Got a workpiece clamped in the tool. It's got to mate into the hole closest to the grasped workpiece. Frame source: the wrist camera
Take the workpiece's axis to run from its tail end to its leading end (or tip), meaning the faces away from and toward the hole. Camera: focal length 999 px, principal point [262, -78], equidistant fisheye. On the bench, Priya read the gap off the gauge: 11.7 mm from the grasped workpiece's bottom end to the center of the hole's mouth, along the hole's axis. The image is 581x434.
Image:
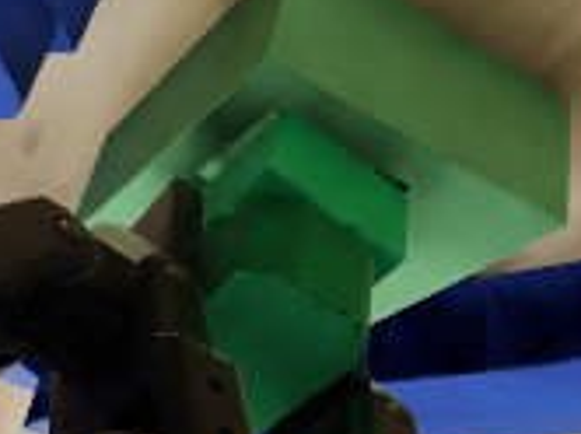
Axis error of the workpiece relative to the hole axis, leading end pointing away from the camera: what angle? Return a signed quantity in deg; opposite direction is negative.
19
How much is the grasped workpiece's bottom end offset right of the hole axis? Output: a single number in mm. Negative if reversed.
0.1
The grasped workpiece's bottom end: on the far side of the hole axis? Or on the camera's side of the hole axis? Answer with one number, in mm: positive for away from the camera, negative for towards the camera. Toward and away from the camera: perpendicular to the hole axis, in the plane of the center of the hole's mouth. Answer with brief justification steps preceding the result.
Leading end at [249, 243], hole at [257, 212]
Gap along the axis ≈ 11.7 mm
Pushed straight in, it lands at [261, 197]
Its miss has a component of 15.8 px towards the camera
Scale that way ≈ 2.44 px/mm
Offset = 15.8 / 2.44 = 6.5 mm
Answer: -6.5
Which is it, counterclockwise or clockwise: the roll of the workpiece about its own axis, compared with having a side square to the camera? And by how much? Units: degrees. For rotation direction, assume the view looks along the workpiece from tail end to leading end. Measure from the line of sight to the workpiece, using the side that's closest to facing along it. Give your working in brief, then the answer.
Across its leading end, its midline runs from [187, 201] to [308, 283]
Square to the camera, that would run from [175, 225] to [323, 261]
So it's rolled about 27° clockwise
Answer: Clockwise, 27°
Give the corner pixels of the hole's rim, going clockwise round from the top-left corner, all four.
[126, 229], [271, 111], [412, 187], [246, 288]
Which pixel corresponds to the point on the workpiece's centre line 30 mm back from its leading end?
[222, 348]
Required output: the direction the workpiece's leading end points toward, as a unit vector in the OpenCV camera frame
[0.15, -0.38, 0.92]
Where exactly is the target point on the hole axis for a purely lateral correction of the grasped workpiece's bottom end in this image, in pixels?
[245, 258]
